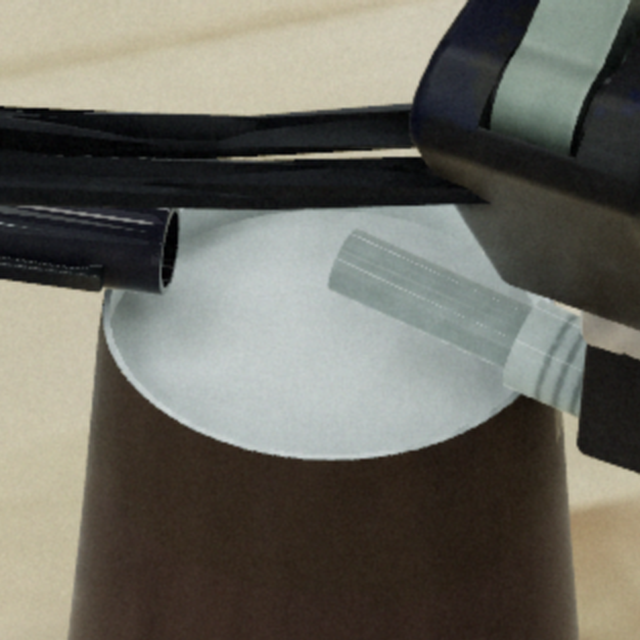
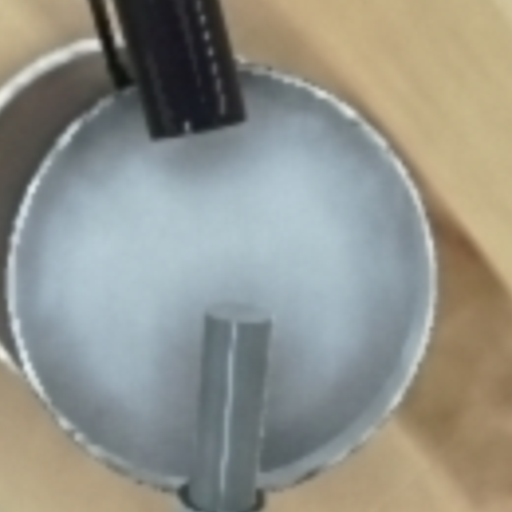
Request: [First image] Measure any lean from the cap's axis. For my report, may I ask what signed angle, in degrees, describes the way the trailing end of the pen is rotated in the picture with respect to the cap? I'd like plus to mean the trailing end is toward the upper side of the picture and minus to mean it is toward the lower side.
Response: -16°
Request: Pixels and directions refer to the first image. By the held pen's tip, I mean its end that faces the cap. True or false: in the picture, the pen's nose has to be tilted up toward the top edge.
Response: False
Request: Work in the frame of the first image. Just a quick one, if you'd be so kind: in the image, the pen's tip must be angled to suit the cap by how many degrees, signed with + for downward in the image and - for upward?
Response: +16°
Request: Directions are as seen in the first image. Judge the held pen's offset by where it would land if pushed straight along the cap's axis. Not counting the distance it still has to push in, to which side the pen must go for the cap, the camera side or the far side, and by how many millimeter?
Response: To the far side, 2.7 mm.
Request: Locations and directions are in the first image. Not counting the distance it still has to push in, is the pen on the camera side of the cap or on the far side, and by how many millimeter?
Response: On the camera side, 2.7 mm.
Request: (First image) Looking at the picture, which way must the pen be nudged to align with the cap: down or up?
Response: Down
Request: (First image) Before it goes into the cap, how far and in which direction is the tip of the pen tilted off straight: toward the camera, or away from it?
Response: 7° away from the camera
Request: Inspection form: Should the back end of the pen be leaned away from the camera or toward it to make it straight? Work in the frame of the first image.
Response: The back end should be leaned 7° away from the camera.
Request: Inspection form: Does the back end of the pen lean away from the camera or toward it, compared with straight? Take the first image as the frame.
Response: The back end leans 7° toward the camera.
